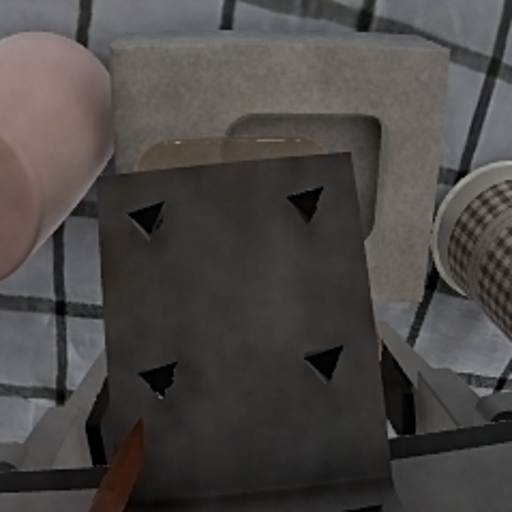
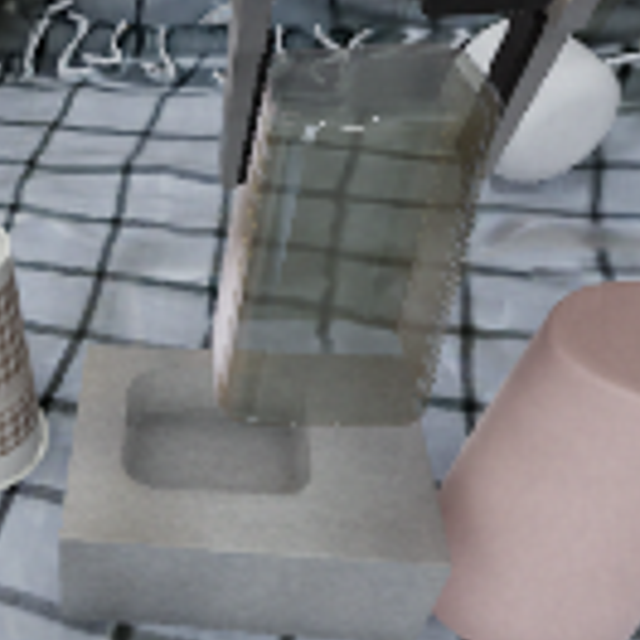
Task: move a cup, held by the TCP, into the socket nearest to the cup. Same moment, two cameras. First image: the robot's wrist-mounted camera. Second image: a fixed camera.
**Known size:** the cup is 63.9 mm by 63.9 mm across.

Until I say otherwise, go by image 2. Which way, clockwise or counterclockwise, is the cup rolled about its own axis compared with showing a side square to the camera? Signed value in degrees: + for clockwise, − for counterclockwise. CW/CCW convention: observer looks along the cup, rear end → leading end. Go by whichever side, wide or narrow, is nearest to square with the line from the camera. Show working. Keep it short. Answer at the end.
Across its leading end, its midline runs from (213, 368) to (413, 370)
Square to the camera, that would run from (215, 357) to (415, 382)
So it's rolled about 12° counterclockwise
Answer: -12
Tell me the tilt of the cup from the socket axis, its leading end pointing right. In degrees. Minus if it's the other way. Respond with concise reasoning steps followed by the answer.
Leading end at (311, 369)
50 mm back along its center line: (341, 226)
If it were straight, that would be at (346, 234)
The difference has a component of 6.1 px left
At about 3.6 px/mm, that's 6.1 / 3.6 = 1.7 mm
Its rear end leans asin(1.7 / 50) = 2° that way, so its leading end points right
Answer: +2
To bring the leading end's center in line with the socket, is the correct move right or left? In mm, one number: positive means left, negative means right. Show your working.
Leading end at (311, 369), socket at (214, 427)
Gap along the axis ≈ 29.1 mm
Pushed straight in, it lands at (295, 433)
Its miss has a component of 79.9 px right
Scale that way ≈ 2.87 px/mm
Offset = 79.9 / 2.87 = 27.8 mm
Answer: +27.8
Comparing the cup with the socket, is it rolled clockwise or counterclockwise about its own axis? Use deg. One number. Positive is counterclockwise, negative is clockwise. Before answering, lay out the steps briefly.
Across its leading end, its midline runs from (213, 368) to (413, 370)
Matched to the socket, that would run from (213, 367) to (414, 371)
So it's rolled about 1° counterclockwise
Answer: +1
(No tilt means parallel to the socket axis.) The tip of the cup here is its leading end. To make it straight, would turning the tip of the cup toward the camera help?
No
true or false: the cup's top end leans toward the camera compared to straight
false
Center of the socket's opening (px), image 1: (307, 197)
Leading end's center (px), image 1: (234, 225)
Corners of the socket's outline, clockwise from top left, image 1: (220, 113), (397, 115), (383, 273), (222, 275)
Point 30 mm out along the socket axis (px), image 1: (318, 227)
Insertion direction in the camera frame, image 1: [-0.06, -0.46, 0.88]
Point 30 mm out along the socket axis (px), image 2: (225, 362)
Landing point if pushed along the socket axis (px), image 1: (233, 195)
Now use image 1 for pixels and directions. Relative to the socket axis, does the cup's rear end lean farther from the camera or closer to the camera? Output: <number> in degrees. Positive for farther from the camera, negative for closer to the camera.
+5
